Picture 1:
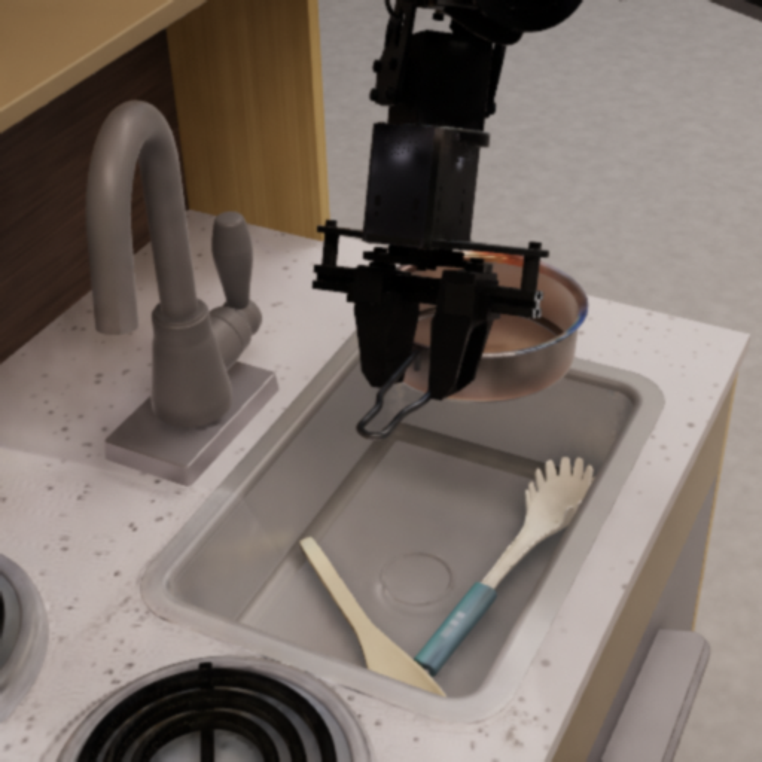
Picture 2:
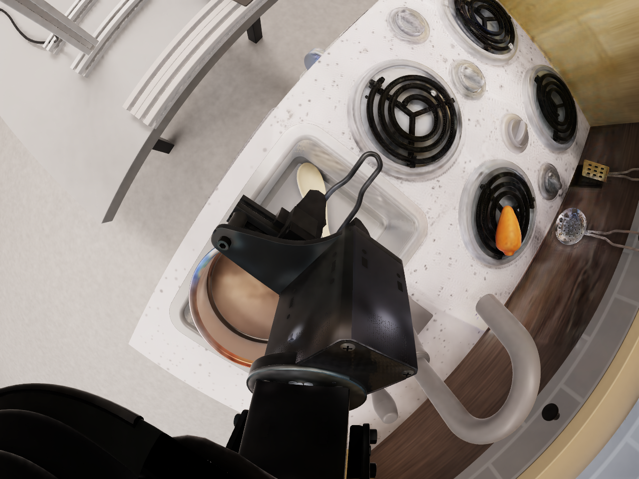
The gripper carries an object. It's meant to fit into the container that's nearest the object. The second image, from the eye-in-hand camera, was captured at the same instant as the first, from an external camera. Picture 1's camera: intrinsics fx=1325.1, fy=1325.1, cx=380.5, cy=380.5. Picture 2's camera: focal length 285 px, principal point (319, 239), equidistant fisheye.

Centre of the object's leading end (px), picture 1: (476, 354)
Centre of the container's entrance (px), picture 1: (419, 481)
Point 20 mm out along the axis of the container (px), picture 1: (419, 451)
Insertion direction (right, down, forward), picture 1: [0.03, 0.80, 0.60]
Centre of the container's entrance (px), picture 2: (296, 275)
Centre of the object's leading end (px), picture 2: (267, 290)
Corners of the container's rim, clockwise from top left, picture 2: (303, 129), (423, 225), (294, 387), (176, 318)
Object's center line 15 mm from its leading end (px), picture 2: (266, 300)
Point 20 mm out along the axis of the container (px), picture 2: (297, 281)
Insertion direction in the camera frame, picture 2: [-0.12, -0.18, 0.98]
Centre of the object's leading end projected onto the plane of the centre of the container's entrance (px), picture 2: (272, 260)
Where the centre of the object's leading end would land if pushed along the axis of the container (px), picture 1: (473, 496)
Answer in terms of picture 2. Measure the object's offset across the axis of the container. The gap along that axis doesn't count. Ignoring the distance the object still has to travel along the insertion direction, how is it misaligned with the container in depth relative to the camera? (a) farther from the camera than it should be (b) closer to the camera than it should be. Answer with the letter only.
b
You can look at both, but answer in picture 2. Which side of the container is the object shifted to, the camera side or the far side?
The camera side, 16.0 mm.
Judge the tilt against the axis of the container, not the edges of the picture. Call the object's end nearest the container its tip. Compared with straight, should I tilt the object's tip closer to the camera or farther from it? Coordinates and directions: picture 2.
Farther from the camera.
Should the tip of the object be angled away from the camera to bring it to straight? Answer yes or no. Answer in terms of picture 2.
yes
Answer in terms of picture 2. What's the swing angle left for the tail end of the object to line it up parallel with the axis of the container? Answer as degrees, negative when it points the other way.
-1
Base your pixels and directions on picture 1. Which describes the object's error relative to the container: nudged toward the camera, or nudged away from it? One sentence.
It's nudged toward the camera.
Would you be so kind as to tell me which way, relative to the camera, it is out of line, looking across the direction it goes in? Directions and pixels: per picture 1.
Toward the camera
